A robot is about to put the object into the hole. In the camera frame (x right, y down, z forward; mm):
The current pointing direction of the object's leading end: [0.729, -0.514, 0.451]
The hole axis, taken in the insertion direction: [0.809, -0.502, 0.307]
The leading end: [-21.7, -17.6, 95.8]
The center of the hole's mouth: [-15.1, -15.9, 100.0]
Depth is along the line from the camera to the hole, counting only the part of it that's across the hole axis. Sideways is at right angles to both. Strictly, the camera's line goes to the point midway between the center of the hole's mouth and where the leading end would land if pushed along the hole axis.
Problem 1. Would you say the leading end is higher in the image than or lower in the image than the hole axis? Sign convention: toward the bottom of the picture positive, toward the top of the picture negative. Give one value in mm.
-5.4
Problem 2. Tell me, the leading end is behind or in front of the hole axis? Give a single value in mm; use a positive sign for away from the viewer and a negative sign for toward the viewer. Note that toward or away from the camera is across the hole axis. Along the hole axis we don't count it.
-1.2
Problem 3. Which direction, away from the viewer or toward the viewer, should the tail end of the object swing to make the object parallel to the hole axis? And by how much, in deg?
9 degrees away
